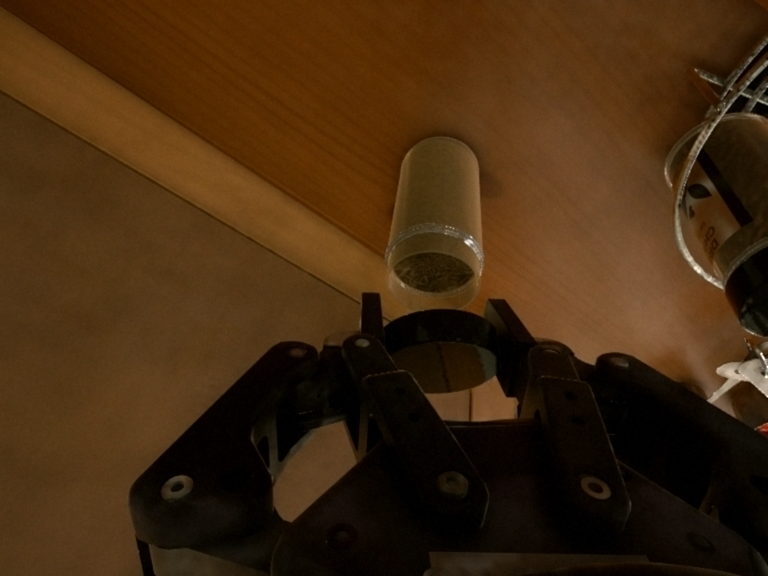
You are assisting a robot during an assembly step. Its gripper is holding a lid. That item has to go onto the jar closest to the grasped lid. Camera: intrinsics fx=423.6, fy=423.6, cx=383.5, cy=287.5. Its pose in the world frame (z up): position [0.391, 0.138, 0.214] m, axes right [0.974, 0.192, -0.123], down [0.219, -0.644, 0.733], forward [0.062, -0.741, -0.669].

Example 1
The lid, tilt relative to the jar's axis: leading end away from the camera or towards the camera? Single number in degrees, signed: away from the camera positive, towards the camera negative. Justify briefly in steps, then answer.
Leading end at (436,340)
10 mm back along its center line: (438,364)
If it were straight, that would be at (435,363)
The difference has a component of 1.8 px away from the camera
At about 1.5 px/mm, that's 1.8 / 1.5 = 1.2 mm
Its back end leans asin(1.2 / 10) = 7° that way, so its leading end points towards the camera
So: -7
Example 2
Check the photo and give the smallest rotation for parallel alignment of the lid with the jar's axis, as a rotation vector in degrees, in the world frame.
[-5, -8, 0]
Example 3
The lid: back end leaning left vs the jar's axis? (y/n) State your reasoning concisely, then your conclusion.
Leading end at (436,340)
10 mm back along its center line: (438,364)
If it were straight, that would be at (435,363)
The difference has a component of 3.2 px right
At about 2.77 px/mm, that's 3.2 / 2.77 = 1.2 mm
Its back end leans asin(1.2 / 10) = 7° that way, so its leading end points left
So: No
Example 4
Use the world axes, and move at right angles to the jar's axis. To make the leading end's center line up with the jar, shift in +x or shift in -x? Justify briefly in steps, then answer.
Move right ≈ -2.9 mm, along [0.97, 0.24, 0.00]
Move away from the camera ≈ 0.6 mm, along [0.24, -0.97, 0.00]
x: -2.9 × 0.97 + 0.6 × 0.24 = -2.7 mm
So: -x
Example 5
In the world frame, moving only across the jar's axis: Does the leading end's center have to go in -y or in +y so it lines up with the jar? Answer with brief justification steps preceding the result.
Move right ≈ -2.9 mm, along [0.97, 0.24, 0.00]
Move away from the camera ≈ 0.6 mm, along [0.24, -0.97, 0.00]
y: -2.9 × 0.24 + 0.6 × -0.97 = -1.3 mm
So: -y
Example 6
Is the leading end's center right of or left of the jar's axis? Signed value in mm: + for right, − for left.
+2.9
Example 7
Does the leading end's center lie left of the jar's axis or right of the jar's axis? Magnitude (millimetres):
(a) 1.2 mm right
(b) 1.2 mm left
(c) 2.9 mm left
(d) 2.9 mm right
d
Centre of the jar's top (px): (432,285)
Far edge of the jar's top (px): (430,315)
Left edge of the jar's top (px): (385,282)
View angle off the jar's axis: 47°
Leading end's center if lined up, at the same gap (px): (428,341)
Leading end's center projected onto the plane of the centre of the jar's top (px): (439,284)
